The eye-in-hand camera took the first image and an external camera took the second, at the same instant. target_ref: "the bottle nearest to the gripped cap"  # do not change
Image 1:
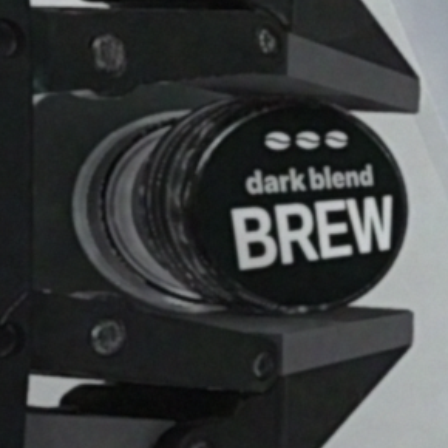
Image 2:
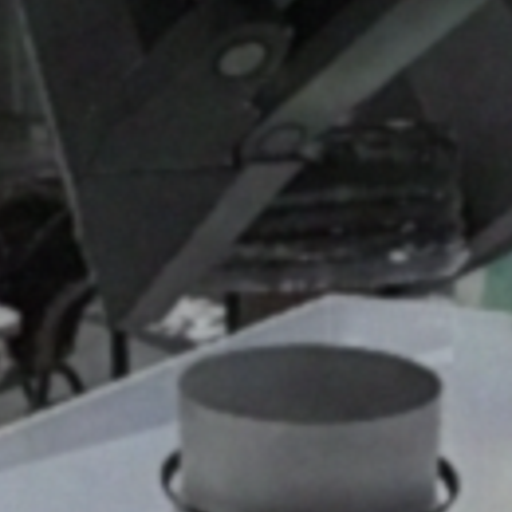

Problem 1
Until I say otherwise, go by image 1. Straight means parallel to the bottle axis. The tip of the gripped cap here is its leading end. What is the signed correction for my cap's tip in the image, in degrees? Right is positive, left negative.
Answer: 8°
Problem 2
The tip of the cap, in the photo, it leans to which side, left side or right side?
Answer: left
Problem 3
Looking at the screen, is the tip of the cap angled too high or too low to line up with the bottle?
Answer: Too high
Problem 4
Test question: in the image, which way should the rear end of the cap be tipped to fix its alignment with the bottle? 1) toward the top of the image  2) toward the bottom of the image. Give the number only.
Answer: 1
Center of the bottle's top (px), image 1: [240, 208]
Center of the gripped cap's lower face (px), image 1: [261, 205]
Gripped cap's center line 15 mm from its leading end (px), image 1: [303, 206]
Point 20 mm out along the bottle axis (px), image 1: [273, 203]
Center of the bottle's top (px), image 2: [306, 378]
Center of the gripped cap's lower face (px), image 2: [306, 279]
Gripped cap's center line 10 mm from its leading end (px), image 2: [302, 200]
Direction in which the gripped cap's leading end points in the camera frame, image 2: [0.07, 0.99, 0.09]
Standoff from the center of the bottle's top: 13.3 mm
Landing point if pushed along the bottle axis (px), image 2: [306, 378]
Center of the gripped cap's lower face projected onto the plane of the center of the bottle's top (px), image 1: [240, 208]
